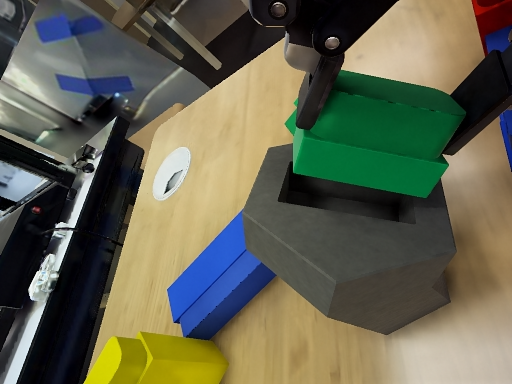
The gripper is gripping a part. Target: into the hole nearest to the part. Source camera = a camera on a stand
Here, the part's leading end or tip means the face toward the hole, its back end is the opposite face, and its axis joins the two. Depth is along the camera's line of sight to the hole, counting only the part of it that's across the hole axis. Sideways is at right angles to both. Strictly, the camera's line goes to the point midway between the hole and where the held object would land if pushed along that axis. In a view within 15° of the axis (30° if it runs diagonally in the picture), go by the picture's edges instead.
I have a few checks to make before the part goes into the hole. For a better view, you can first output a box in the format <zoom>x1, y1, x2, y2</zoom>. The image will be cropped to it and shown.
<zoom>190, 10, 500, 320</zoom>
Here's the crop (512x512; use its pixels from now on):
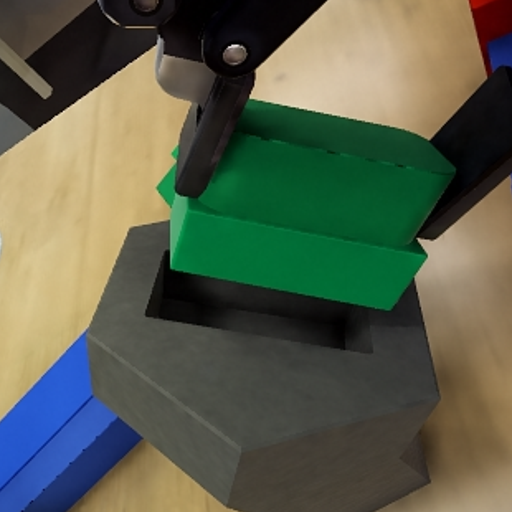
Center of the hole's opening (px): [257, 296]
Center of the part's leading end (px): [273, 258]
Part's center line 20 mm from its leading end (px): [299, 199]
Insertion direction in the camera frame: [0.04, 0.72, 0.70]
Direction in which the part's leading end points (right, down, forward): [-0.16, 0.75, 0.64]
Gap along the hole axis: 13 mm
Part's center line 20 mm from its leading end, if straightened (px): [286, 201]
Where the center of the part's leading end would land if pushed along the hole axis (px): [265, 291]
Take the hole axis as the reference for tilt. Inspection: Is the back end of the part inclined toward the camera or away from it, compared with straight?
The back end is inclined 7° away from the camera.
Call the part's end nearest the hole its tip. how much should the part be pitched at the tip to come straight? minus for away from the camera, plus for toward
-7°
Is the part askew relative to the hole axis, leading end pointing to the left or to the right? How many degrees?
10° left
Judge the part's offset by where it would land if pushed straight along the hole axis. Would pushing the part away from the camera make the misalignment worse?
Yes
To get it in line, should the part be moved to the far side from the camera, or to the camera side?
To the camera side, 3 mm.
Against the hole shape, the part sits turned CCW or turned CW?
CCW
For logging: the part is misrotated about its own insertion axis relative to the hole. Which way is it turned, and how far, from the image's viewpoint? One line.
counterclockwise 10 degrees
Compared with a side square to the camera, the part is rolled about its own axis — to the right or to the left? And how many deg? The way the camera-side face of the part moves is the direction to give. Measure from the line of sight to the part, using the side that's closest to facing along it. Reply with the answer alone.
21° right
